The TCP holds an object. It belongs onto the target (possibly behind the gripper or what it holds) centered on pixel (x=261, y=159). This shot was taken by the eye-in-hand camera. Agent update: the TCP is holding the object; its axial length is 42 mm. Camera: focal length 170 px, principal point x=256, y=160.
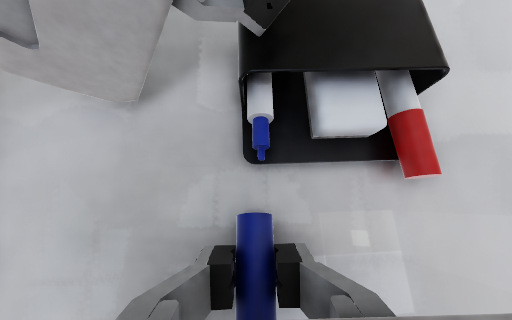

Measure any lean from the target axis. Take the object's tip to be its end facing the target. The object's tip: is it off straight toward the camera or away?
Away, by 13.5°.
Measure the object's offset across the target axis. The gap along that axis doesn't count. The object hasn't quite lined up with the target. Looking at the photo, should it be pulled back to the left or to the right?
It should be pulled back to the right.
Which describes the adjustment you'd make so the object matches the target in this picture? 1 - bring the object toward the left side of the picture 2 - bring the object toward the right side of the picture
2
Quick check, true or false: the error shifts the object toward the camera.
True
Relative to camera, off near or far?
Near
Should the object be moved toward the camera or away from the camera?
away from the camera
